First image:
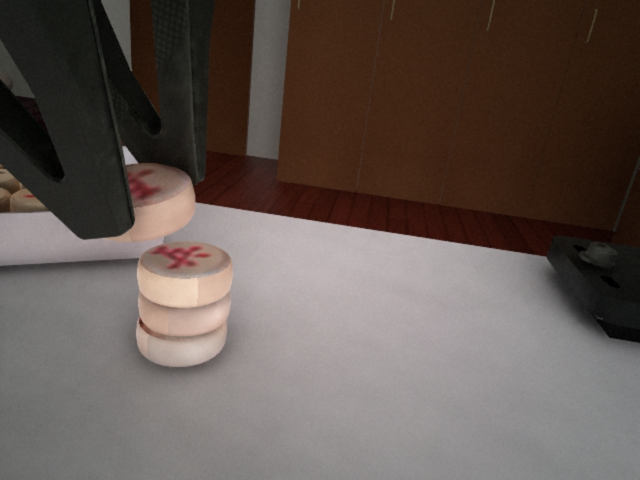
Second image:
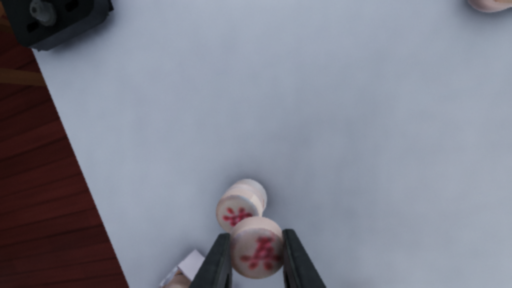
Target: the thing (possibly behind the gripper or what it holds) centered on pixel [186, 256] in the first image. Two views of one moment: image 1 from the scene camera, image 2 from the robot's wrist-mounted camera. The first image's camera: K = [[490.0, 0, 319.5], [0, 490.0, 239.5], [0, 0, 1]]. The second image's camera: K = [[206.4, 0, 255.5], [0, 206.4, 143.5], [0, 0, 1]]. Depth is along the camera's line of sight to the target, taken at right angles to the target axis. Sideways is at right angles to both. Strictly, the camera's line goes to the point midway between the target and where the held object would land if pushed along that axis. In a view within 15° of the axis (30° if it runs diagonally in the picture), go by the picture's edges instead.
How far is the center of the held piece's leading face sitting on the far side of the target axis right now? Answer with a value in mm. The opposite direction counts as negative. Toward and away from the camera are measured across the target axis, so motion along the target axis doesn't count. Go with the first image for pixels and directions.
-9.1
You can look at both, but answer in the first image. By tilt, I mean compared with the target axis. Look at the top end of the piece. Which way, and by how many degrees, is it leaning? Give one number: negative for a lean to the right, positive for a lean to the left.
+8°
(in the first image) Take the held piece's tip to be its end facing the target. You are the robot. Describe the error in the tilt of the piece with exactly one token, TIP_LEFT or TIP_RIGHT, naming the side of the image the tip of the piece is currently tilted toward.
TIP_RIGHT
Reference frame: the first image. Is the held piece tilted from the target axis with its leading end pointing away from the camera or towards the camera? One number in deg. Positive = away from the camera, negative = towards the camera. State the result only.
8
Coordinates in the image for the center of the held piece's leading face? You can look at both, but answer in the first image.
(142, 217)
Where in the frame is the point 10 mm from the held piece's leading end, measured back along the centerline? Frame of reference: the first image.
(135, 181)
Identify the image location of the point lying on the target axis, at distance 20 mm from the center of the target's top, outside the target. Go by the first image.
(187, 189)
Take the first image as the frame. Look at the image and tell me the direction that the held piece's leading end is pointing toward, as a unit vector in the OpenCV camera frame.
[-0.02, 0.85, 0.53]
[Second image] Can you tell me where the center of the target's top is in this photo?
(236, 216)
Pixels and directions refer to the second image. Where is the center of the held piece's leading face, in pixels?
(256, 240)
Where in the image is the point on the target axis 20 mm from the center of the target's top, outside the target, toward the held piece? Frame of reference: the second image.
(224, 238)
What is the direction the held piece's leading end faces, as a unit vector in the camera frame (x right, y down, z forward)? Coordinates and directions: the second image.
[0.00, -0.18, 0.98]
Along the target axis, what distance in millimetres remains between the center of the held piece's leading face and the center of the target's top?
15.2 mm
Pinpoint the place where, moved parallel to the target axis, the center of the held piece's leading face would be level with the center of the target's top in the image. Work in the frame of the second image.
(262, 222)
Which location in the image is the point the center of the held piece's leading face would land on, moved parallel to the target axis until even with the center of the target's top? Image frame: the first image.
(143, 271)
